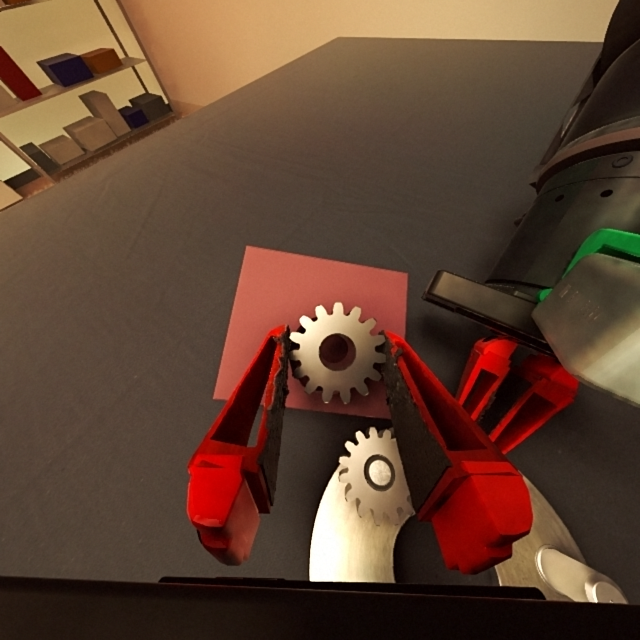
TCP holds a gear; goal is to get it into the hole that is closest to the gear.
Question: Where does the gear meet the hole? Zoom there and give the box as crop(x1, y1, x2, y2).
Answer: crop(260, 260, 400, 400)
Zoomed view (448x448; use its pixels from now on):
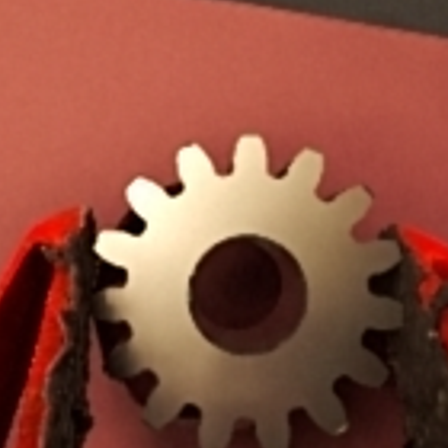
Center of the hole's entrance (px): [216, 299]
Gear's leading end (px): [236, 284]
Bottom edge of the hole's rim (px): [217, 431]
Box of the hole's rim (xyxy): [91, 177, 337, 429]
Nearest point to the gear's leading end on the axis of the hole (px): [222, 297]
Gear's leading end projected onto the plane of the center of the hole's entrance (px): [228, 287]

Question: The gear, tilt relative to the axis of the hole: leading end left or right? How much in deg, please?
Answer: Right, 7°

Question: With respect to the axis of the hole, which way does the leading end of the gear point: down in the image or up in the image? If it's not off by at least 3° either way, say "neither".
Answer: Up

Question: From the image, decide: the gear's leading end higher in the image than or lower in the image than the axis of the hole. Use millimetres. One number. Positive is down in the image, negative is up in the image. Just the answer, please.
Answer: -2

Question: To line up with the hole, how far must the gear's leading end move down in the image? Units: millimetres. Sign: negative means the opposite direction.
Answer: 2

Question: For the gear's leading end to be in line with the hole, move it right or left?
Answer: Left

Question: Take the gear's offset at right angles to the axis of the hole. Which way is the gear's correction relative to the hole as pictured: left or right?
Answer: Left
